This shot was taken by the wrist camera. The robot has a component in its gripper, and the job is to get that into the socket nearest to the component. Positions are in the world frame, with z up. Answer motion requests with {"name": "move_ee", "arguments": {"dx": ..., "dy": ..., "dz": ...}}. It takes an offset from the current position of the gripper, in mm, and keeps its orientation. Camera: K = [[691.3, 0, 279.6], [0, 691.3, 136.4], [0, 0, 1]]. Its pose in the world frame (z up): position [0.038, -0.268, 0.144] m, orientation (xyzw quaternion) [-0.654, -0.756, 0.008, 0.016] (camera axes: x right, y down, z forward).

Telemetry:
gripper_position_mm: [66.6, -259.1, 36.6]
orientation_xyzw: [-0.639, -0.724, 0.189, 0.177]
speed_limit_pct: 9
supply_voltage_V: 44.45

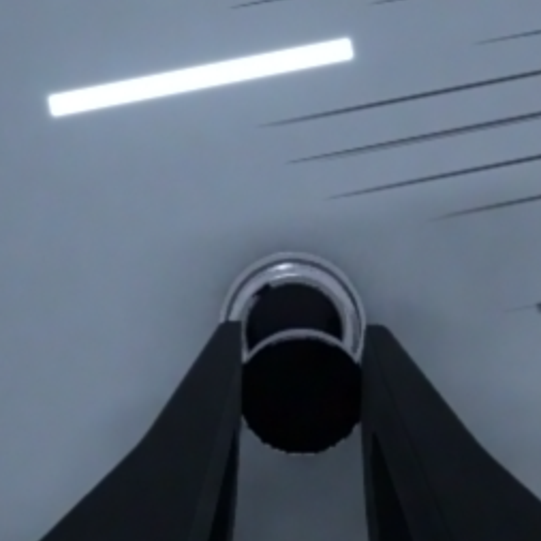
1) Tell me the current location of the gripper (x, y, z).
[66.6, -259.1, 36.6]
